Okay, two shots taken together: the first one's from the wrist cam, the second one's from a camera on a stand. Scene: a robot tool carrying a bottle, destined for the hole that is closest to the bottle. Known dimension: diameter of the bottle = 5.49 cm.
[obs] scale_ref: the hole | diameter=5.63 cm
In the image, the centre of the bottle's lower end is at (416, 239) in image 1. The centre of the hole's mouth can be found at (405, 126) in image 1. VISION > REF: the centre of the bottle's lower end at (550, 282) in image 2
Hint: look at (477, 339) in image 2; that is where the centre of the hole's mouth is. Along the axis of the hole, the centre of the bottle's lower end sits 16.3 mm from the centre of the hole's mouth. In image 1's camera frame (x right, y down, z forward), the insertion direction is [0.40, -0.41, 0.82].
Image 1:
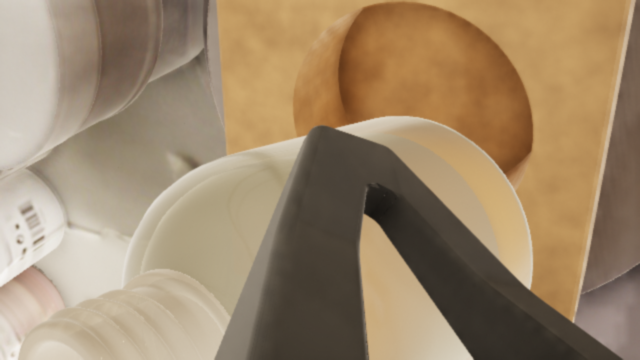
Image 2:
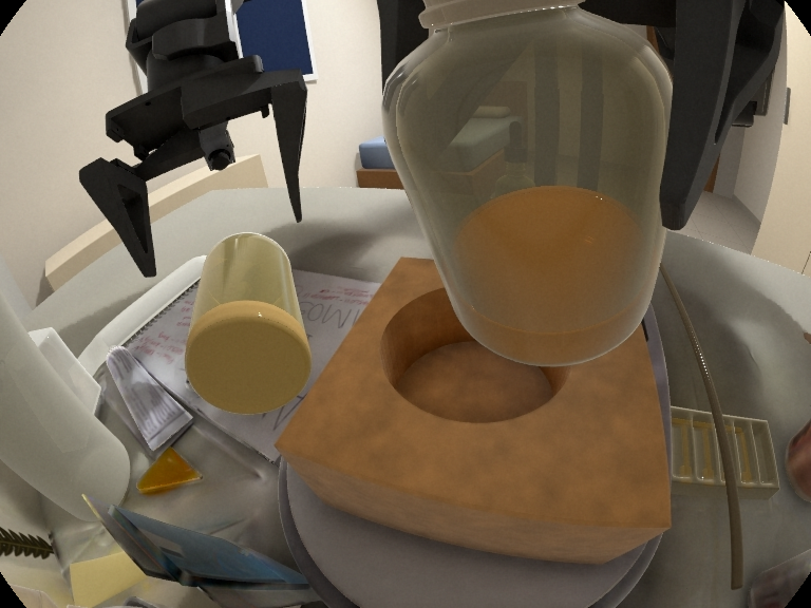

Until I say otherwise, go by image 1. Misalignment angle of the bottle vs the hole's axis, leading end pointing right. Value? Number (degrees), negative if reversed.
14

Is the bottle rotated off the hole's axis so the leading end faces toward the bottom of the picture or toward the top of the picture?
Down

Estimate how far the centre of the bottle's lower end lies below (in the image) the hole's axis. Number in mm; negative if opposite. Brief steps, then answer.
Leading end at (416, 239), hole at (405, 126)
Gap along the axis ≈ 16.3 mm
Pushed straight in, it lands at (437, 206)
Its miss has a component of 73.4 px toward the bottom of the picture
Scale that way ≈ 3.93 px/mm
Offset = 73.4 / 3.93 = 18.7 mm
So: 18.7

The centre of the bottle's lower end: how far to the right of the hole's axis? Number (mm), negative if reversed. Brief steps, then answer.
Leading end at (416, 239), hole at (405, 126)
Gap along the axis ≈ 16.3 mm
Pushed straight in, it lands at (437, 206)
Its miss has a component of 37.7 px right
Scale that way ≈ 4.27 px/mm
Offset = 37.7 / 4.27 = 8.8 mm
So: 8.8
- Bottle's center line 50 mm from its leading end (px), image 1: (260, 320)
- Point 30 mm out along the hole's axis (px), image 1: (357, 181)
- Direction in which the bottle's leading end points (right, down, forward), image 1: [0.61, -0.20, 0.77]
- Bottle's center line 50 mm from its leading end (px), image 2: (526, 96)
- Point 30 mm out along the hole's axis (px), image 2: (478, 245)
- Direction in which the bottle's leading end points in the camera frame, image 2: [0.35, 0.63, 0.69]
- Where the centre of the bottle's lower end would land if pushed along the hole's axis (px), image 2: (542, 327)

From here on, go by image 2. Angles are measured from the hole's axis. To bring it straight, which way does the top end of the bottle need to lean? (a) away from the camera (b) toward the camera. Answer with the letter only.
a

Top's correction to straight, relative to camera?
14° away from the camera.
